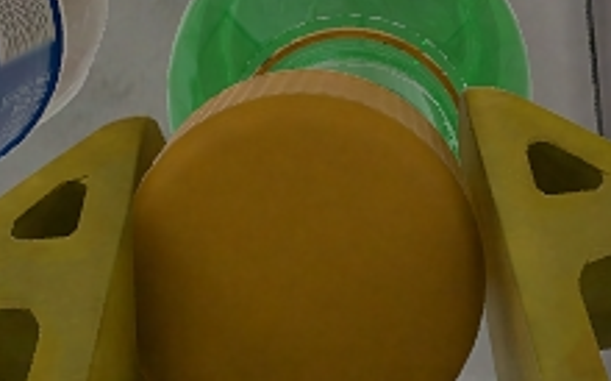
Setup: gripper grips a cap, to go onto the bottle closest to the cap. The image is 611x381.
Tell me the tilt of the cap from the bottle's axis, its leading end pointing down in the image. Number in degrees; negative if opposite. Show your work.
Leading end at (307, 236)
10 mm back along its center line: (301, 272)
If it were straight, that would be at (302, 274)
The difference has a component of 2.3 px up in the image
At about 12.35 px/mm, that's 2.3 / 12.35 = 0.2 mm
Its tail end leans asin(0.2 / 10) = 1° that way, so its leading end points down in the image
Answer: 1
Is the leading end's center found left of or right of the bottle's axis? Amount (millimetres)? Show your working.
Leading end at (307, 236), bottle at (349, 178)
Gap along the axis ≈ 22.0 mm
Pushed straight on, it lands at (315, 174)
Its miss has a component of 34.5 px left
Scale that way ≈ 9.12 px/mm
Offset = 34.5 / 9.12 = 3.8 mm
Answer: 3.8 mm left
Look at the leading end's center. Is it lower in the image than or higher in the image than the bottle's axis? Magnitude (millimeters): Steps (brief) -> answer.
Leading end at (307, 236), bottle at (349, 178)
Gap along the axis ≈ 22.0 mm
Pushed straight on, it lands at (315, 174)
Its miss has a component of 3.7 px up in the image
Scale that way ≈ 9.07 px/mm
Offset = 3.7 / 9.07 = 0.4 mm
Answer: 0.4 mm higher
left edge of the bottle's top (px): (234, 178)
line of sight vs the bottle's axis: 14°
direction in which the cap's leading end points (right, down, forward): [0.02, -0.01, 1.00]
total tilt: 1°
